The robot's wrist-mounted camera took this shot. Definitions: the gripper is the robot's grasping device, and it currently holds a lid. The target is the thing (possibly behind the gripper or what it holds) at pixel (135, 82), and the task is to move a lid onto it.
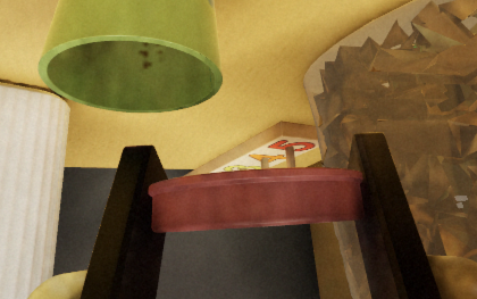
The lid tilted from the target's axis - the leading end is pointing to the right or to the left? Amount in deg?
1 deg left
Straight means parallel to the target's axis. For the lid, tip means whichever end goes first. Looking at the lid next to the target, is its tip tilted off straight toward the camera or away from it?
Its tip is tilted off toward the camera.
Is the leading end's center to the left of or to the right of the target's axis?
Right
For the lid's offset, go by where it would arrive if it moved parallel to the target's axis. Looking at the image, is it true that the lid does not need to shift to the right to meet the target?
Yes
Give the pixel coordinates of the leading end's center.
[256, 182]
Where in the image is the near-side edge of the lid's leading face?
[277, 167]
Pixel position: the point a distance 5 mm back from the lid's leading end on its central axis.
[257, 205]
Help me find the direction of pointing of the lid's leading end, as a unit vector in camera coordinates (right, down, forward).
[-0.06, -0.93, 0.37]
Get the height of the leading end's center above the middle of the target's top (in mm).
27
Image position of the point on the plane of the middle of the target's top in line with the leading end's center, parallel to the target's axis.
[249, 81]
